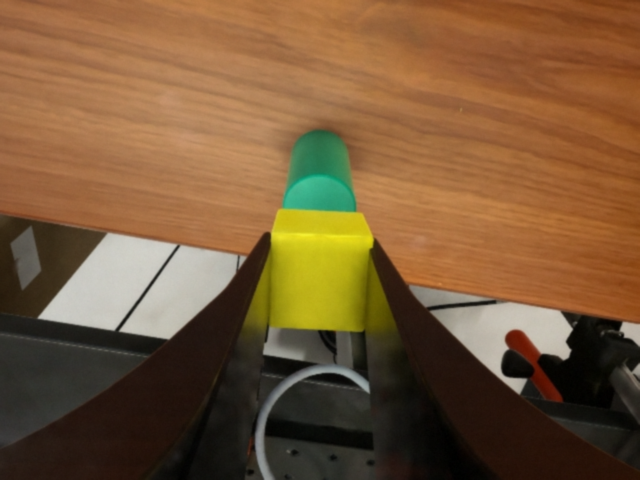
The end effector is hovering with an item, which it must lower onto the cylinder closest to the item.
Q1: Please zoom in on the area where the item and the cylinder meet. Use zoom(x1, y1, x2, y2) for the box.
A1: zoom(190, 100, 450, 360)
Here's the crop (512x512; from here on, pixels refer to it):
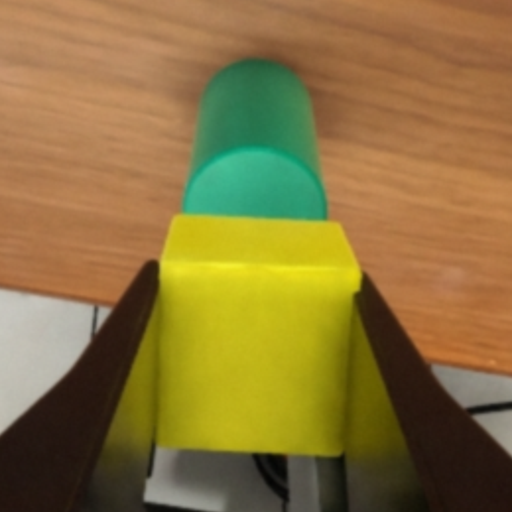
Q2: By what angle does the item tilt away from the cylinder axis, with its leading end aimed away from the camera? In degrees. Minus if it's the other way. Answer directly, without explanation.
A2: 12
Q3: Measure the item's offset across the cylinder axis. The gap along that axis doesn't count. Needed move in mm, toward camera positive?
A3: 2.4 mm
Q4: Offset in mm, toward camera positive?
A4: -2.4 mm
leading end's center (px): [252, 299]
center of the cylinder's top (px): [255, 215]
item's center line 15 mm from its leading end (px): [252, 330]
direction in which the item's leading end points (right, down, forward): [0.00, -0.30, 0.95]
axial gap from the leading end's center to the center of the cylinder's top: 28.7 mm
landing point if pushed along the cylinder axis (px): [253, 226]
